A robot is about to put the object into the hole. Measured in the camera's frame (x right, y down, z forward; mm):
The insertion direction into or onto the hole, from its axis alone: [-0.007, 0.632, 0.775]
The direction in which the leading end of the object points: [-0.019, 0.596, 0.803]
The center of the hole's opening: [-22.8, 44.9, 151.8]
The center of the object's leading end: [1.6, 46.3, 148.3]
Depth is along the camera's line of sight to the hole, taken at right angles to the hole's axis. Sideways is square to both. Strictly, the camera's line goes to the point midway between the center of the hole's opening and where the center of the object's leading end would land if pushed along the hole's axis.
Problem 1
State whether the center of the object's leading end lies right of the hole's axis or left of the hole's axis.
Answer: right

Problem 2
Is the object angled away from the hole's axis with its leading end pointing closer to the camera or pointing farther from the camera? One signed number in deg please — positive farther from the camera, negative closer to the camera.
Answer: 2.7

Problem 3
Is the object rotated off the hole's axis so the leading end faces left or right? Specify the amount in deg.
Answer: left, 0.3 degrees

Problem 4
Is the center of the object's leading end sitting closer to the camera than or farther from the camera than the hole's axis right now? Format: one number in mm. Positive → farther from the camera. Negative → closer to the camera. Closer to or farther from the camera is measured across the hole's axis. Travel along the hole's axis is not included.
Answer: -7.1
